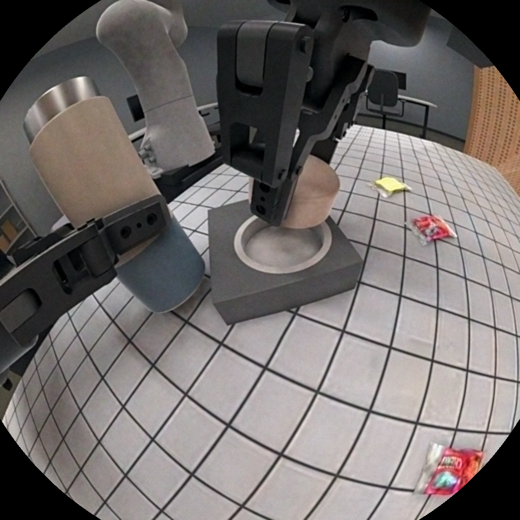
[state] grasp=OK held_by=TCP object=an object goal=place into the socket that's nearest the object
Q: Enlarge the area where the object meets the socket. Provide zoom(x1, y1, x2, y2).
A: zoom(220, 150, 390, 320)
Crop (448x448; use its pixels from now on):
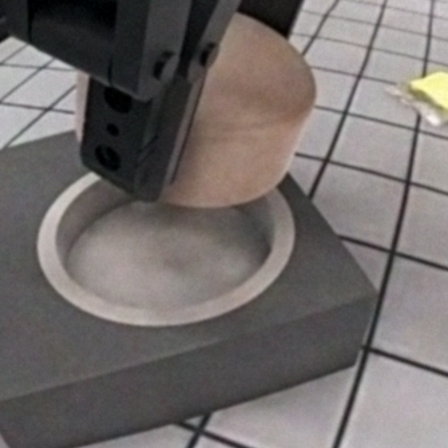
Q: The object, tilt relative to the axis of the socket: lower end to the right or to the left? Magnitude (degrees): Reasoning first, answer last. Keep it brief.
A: Lower end at [185, 126]
10 mm back along its center line: [191, 99]
If it were straight, that would be at [182, 96]
The difference has a component of 8.1 px to the right
At about 3.59 px/mm, that's 8.1 / 3.59 = 2.3 mm
Its rear end leans asin(2.3 / 10) = 13° that way, so its lower end points to the left
Final answer: left, 13°
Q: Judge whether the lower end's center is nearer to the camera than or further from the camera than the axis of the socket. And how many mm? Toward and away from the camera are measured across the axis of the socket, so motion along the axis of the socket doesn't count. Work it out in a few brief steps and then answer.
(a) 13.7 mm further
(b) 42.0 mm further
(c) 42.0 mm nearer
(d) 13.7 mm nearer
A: Lower end at [185, 126], socket at [164, 223]
Gap along the axis ≈ 24.6 mm
Pushed straight in, it lands at [190, 193]
Its miss has a component of 28.3 px further from the camera
Scale that way ≈ 2.07 px/mm
Offset = 28.3 / 2.07 = 13.7 mm
Final answer: a
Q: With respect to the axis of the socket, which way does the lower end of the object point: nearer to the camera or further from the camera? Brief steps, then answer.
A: Lower end at [185, 126]
10 mm back along its center line: [191, 99]
If it were straight, that would be at [182, 96]
The difference has a component of 2.5 px nearer to the camera
At about 1.68 px/mm, that's 2.5 / 1.68 = 1.5 mm
Its rear end leans asin(1.5 / 10) = 9° that way, so its lower end points further from the camera
Final answer: further
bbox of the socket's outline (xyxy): [55, 160, 276, 308]
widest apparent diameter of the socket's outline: 221 px
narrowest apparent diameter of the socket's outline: 148 px
